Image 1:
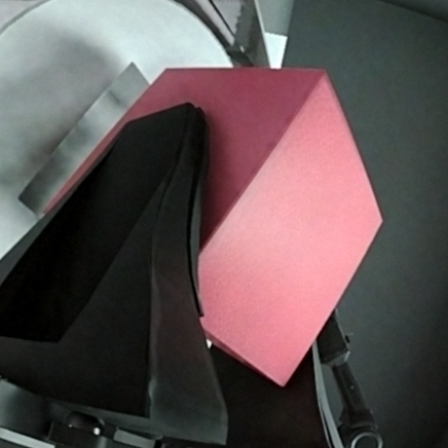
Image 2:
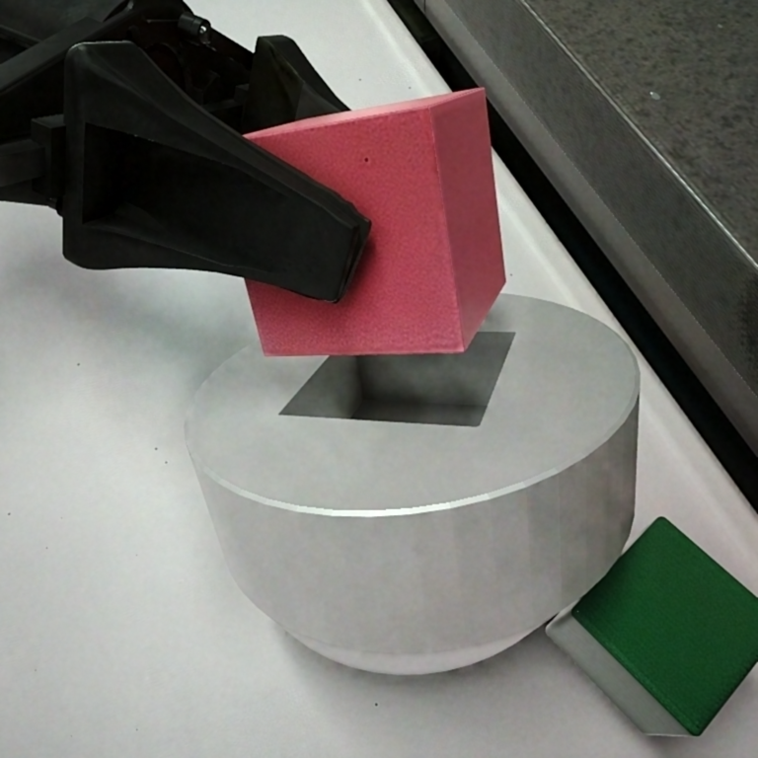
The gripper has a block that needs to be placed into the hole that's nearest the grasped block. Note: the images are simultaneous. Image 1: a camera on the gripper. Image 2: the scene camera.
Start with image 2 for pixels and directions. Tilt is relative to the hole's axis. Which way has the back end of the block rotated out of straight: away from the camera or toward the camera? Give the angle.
Away from the camera, 4°
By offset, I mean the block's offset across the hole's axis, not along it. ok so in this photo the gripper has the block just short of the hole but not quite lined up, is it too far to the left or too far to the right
too far to the left
